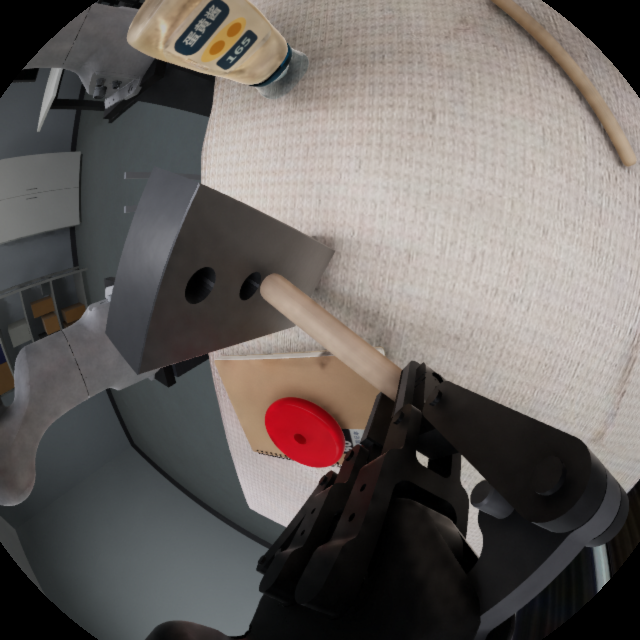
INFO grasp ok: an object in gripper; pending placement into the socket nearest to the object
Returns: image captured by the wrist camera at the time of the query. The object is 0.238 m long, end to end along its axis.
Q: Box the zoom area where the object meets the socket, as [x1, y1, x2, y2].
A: [200, 210, 340, 350]
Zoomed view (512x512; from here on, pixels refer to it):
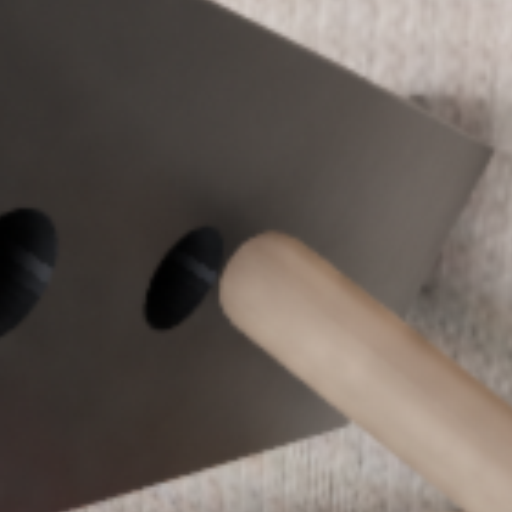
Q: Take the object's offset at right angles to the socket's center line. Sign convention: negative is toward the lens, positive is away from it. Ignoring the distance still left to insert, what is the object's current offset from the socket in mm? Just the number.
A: 6.0
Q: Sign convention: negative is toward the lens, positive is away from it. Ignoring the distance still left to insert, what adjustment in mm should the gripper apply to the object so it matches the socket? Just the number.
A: -6.0
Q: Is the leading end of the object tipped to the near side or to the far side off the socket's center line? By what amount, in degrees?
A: near side, 5 degrees
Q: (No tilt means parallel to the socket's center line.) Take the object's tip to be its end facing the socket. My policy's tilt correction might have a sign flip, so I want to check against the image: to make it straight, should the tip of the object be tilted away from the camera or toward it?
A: The tip should be tilted away from the camera.
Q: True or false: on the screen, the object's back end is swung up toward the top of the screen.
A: False
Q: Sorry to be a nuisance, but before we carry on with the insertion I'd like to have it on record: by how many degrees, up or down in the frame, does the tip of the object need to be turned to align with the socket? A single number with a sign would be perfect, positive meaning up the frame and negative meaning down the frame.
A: -5°
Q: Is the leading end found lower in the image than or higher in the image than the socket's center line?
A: higher
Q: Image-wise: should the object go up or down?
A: Down
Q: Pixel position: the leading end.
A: (241, 262)
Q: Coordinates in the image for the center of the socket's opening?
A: (184, 279)
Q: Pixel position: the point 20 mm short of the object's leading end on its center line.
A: (349, 344)
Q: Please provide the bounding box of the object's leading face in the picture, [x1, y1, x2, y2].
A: [211, 225, 270, 298]
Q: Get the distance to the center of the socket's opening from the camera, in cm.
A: 13.7 cm
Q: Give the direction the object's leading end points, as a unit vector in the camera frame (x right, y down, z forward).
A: [-0.79, -0.60, 0.14]
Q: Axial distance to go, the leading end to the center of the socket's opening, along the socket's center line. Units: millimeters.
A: 3.1 mm
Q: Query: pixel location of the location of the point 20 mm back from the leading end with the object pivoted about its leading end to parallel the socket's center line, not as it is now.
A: (353, 331)
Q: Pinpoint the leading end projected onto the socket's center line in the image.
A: (201, 289)
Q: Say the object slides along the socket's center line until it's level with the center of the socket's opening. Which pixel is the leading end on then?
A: (225, 252)
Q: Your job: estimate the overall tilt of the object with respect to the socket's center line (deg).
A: 7 degrees
